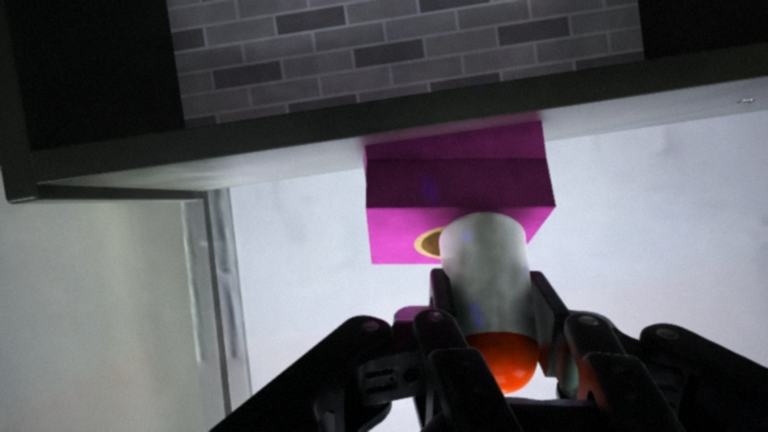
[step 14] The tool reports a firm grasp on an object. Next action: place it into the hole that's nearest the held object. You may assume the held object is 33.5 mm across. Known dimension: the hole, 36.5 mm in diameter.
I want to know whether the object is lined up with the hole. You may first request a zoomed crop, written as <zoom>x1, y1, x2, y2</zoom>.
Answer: <zoom>380, 122, 690, 432</zoom>
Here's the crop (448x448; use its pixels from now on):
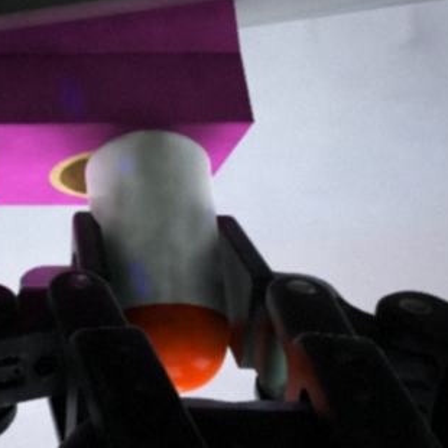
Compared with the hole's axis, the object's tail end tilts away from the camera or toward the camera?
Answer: toward
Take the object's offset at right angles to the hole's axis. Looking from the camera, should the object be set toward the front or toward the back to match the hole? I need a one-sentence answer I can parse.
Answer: It should be set toward the back.
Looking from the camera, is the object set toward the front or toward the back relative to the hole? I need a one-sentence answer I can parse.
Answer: It is set toward the front.
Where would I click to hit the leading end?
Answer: (145,162)
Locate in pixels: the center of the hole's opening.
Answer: (116,175)
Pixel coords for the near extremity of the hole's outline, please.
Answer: (113,152)
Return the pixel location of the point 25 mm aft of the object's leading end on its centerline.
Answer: (154,243)
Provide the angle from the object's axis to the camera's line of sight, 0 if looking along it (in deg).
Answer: 56
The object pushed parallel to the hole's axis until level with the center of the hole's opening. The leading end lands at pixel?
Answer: (143,140)
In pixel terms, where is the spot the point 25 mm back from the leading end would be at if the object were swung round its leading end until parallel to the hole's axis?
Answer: (155,250)
